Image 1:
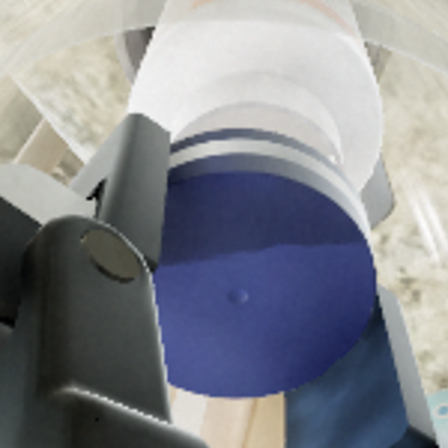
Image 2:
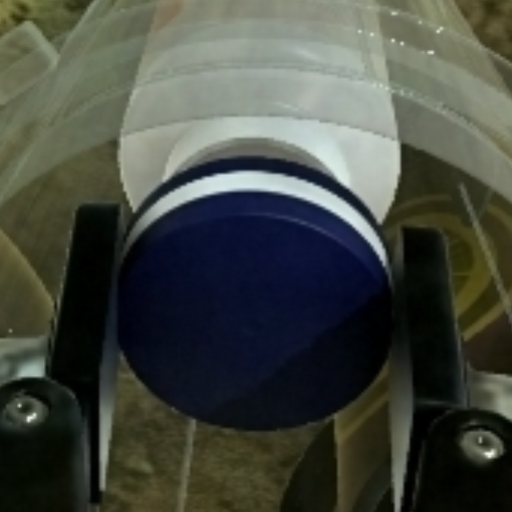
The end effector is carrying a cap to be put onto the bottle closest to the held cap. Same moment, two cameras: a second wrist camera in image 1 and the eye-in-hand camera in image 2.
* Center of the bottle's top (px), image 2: (254,223)
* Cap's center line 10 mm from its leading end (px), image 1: (237,283)
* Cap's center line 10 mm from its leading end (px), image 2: (252,312)
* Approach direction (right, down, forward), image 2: [0.09, -0.34, 0.93]
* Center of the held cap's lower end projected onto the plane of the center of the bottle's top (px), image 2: (257,212)
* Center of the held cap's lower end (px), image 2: (254,268)
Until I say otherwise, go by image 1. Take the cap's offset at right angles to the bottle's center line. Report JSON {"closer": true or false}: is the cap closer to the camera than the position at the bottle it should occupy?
{"closer": false}
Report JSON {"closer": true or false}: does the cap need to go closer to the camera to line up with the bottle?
{"closer": true}
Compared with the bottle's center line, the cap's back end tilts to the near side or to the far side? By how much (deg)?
Near side, 4.1 deg
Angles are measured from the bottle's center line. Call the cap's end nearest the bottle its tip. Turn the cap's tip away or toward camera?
toward
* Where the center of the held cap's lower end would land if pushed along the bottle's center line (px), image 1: (241,193)
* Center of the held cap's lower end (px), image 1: (237,247)
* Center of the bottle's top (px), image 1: (252,186)
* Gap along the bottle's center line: 16.1 mm
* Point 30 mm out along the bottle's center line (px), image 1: (246,296)
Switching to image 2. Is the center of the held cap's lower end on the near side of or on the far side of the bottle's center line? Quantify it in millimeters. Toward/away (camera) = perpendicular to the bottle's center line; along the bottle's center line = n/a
Near side, 2.2 mm
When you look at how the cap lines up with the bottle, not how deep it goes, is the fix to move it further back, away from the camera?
Yes
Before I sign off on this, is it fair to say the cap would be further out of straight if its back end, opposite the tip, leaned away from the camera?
Yes
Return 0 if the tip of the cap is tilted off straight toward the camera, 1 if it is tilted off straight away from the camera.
0
